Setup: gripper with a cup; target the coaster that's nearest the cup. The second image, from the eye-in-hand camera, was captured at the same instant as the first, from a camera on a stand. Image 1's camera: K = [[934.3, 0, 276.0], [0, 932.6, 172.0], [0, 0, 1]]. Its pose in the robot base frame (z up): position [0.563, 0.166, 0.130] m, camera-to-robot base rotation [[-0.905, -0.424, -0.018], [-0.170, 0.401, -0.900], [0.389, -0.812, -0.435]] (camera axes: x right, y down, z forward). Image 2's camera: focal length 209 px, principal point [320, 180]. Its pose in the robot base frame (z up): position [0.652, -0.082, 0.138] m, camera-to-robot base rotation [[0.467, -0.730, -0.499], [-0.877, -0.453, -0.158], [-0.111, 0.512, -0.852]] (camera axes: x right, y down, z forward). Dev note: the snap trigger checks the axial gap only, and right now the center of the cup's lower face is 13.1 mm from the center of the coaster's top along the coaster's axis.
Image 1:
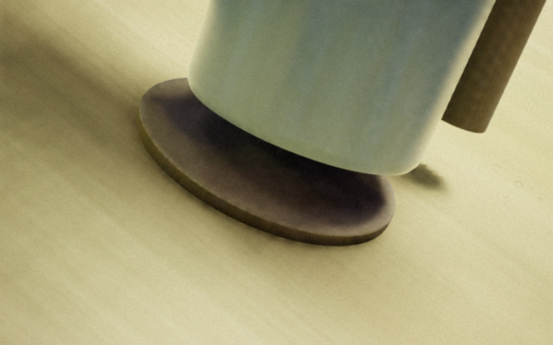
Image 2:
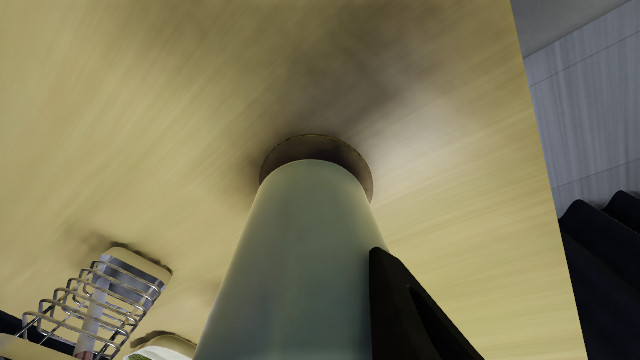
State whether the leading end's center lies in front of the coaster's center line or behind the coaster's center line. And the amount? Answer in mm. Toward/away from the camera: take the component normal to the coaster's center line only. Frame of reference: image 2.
behind, 5.3 mm
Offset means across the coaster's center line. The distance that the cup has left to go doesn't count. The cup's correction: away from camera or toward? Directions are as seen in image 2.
Toward the camera.
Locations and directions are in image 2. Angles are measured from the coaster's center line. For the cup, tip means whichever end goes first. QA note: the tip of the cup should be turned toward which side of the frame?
Right
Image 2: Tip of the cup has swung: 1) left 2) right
1
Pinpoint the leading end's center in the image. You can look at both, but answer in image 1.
[302, 119]
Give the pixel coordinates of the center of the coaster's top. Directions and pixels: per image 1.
[271, 149]
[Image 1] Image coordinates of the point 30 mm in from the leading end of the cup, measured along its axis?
[337, 32]
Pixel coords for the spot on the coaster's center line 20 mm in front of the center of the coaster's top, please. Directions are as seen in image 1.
[296, 96]
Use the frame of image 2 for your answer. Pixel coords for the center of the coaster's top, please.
[314, 190]
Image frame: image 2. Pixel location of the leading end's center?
[311, 206]
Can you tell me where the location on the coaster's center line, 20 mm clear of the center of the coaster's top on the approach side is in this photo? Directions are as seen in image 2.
[310, 206]
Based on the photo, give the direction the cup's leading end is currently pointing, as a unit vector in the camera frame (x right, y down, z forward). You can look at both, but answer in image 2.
[-0.04, -0.52, 0.85]
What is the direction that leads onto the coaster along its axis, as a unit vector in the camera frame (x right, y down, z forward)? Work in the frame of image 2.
[0.11, -0.51, 0.85]
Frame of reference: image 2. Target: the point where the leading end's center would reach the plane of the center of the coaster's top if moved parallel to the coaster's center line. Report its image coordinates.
[313, 196]
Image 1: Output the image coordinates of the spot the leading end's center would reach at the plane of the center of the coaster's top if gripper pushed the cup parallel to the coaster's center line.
[286, 153]
